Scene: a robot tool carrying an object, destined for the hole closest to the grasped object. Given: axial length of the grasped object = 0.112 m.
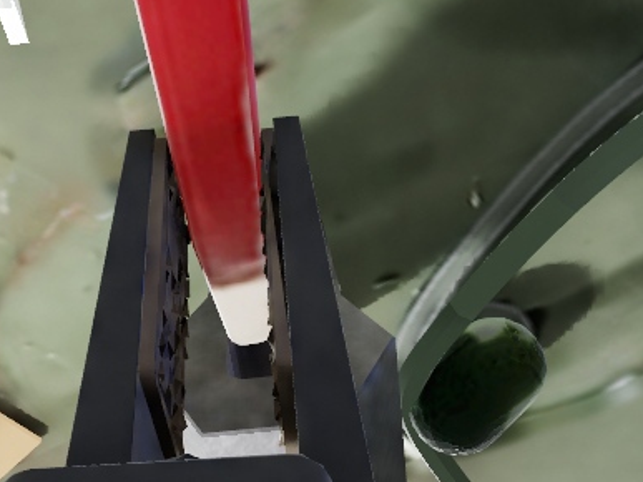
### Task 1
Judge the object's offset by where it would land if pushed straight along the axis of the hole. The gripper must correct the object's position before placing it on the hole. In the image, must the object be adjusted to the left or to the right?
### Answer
To the right
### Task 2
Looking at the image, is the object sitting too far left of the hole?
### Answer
Yes
